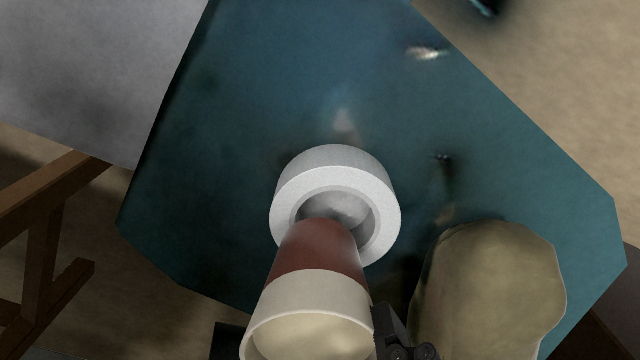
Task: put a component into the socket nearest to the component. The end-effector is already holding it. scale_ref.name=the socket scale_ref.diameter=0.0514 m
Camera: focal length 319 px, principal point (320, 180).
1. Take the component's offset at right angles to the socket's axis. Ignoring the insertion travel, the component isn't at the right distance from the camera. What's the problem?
It's too far from the camera.
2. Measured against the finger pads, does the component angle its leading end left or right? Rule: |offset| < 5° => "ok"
ok
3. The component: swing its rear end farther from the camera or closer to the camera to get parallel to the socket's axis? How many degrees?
farther, 1°
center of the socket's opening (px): (334, 225)
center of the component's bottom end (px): (318, 244)
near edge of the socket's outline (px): (335, 190)
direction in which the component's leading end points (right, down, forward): [0.03, -0.47, 0.88]
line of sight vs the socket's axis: 37°
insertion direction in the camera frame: [0.02, -0.48, 0.87]
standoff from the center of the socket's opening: 9.6 mm
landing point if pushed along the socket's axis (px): (319, 235)
